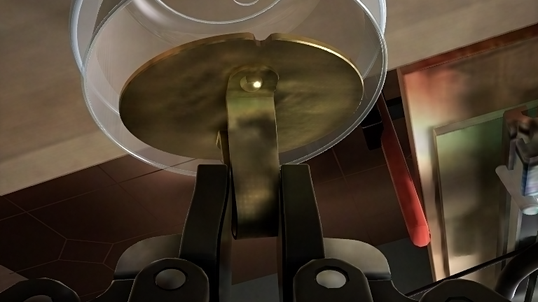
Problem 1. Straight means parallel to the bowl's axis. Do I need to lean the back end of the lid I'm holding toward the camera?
Yes.
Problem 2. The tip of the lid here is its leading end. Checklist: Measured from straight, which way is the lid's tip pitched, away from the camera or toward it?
The tip is pitched 12° toward the camera.
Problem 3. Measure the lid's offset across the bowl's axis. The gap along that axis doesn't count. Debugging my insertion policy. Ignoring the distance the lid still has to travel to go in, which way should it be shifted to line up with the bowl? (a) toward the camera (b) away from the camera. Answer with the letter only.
b
